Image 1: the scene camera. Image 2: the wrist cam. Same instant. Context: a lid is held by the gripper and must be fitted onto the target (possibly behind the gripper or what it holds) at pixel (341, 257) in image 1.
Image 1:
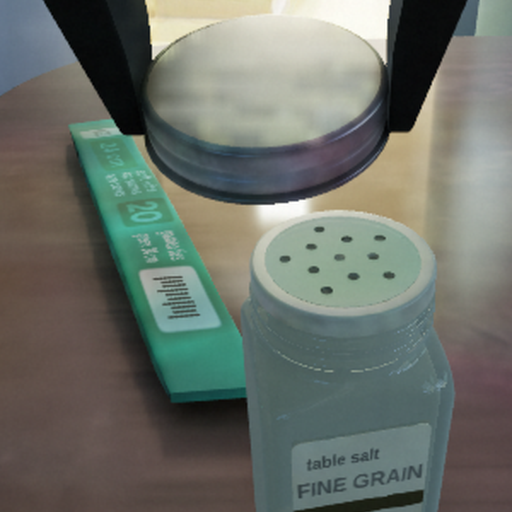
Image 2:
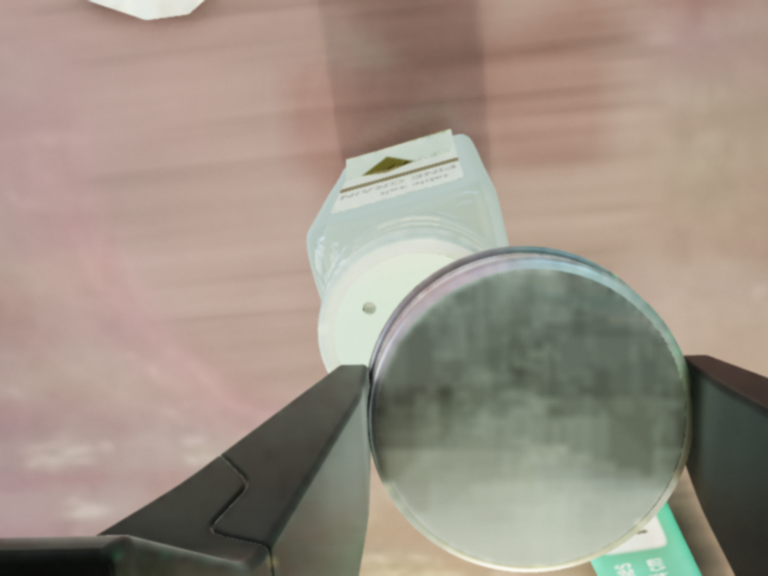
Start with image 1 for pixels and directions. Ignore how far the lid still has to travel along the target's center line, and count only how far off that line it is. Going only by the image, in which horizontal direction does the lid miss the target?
Leftward
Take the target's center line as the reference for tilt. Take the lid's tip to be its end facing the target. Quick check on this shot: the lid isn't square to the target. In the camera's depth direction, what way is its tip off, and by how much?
Away from the camera, 12°
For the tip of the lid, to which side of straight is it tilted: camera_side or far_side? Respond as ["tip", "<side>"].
["tip", "far_side"]
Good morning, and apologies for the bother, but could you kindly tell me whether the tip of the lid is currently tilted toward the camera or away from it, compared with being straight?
Away
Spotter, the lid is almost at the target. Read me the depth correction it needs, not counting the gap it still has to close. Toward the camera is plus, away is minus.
-2.8 mm
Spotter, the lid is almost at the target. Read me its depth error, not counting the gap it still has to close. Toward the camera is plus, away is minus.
+2.8 mm
